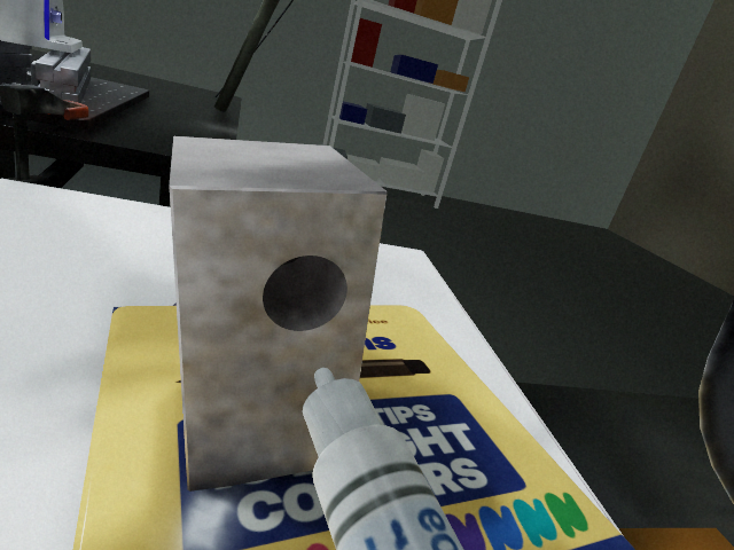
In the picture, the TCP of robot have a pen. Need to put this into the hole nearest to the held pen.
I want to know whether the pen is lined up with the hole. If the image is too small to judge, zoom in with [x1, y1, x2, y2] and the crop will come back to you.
[50, 120, 480, 550]
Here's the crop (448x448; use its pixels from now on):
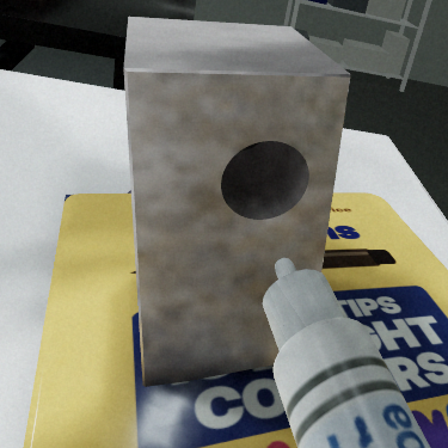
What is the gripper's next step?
Swing the pen's back end 9° nearer to the camera, pivoting on its leading end. Move the pen 3.6 mm to the right. Then slide it straight in.
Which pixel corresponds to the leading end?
(281, 260)
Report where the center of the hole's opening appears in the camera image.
(266, 181)
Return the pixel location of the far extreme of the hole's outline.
(280, 215)
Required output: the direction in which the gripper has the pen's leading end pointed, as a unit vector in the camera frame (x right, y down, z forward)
[-0.38, -0.56, 0.73]
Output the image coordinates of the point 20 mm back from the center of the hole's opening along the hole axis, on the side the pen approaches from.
(288, 228)
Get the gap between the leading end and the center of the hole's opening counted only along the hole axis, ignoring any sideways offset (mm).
30.0 mm
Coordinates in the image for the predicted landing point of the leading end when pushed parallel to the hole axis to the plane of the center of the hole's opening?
(249, 182)
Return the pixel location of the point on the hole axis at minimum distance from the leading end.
(302, 259)
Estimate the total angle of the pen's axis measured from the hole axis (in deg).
9°
